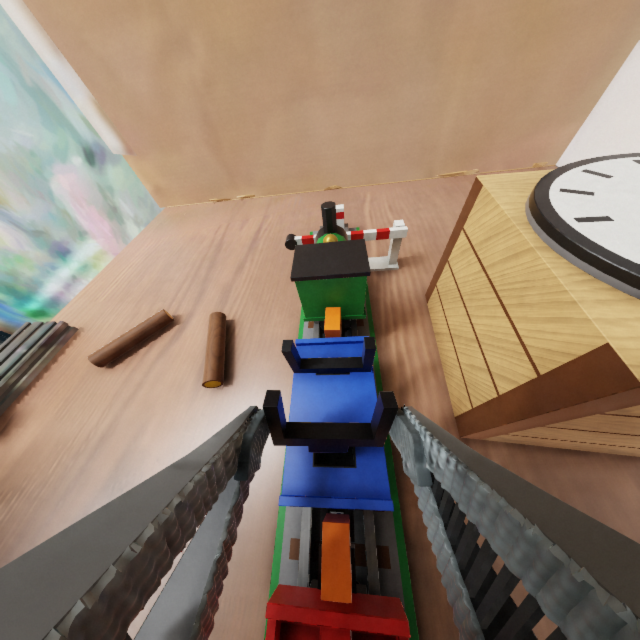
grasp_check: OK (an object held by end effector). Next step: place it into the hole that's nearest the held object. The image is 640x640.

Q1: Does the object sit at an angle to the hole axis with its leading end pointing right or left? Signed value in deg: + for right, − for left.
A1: -6.5

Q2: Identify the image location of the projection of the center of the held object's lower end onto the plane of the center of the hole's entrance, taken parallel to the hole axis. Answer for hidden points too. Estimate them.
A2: (329, 447)

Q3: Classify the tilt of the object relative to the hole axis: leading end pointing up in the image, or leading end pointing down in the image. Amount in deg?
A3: down, 18.4 degrees

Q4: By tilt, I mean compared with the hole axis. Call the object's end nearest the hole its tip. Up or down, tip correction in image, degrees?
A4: Up 18.4°

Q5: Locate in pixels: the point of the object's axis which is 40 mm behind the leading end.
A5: (330, 402)

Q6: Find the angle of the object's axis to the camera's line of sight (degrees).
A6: 22.7 degrees

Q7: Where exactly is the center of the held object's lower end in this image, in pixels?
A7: (327, 446)

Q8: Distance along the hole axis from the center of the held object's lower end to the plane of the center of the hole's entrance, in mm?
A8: Unclear when looking along the axis: probably 8 to 23 mm. A side view would help.

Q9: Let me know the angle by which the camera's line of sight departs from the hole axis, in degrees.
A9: 4.4 degrees

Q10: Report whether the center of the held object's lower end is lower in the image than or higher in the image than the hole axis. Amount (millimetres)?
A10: higher, 3 mm

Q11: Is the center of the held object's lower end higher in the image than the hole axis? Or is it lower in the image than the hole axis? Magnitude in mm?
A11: higher, 3 mm

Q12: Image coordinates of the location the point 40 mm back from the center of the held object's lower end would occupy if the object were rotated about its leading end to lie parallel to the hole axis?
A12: (318, 436)

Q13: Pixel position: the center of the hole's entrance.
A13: (334, 454)

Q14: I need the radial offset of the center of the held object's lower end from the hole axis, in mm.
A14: 4 mm
